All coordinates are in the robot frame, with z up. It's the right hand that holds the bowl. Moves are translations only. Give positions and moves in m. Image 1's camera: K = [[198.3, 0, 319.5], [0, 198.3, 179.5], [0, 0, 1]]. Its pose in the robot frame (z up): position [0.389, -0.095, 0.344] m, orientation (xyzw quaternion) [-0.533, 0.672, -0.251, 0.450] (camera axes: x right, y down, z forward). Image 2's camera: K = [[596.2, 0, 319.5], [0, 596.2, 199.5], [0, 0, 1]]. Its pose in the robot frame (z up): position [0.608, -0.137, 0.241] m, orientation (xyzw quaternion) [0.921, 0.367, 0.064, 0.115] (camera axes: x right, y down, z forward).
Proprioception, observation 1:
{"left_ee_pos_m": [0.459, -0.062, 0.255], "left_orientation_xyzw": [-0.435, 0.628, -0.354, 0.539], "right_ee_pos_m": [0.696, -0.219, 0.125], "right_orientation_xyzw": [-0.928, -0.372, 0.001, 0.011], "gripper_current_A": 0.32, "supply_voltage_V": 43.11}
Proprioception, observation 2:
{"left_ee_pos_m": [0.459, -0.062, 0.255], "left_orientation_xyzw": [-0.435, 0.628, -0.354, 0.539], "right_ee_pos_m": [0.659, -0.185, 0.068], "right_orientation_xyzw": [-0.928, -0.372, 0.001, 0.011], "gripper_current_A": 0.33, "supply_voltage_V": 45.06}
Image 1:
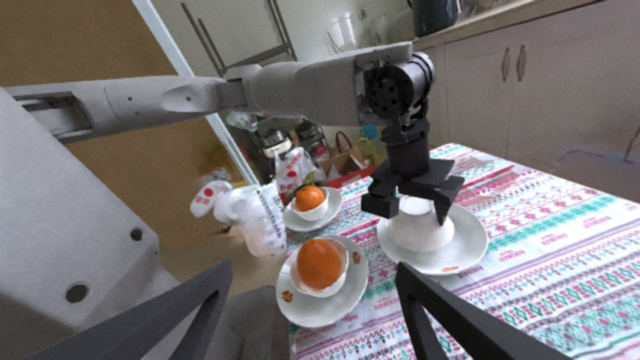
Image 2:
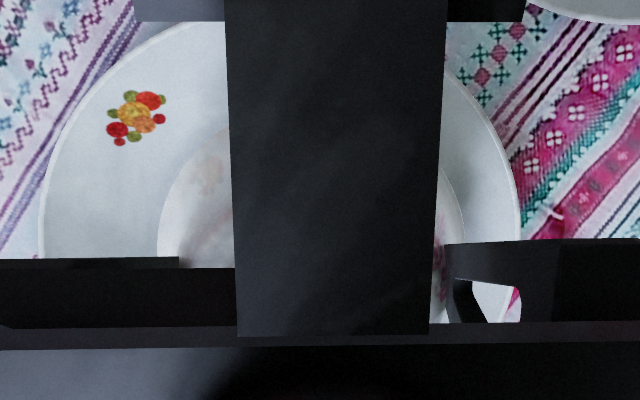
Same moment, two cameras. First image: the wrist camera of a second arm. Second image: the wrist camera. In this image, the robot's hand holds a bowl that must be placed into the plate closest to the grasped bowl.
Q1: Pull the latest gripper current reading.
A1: 0.33 A

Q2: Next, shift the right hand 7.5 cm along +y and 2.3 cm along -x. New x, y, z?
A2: [0.636, -0.110, 0.068]
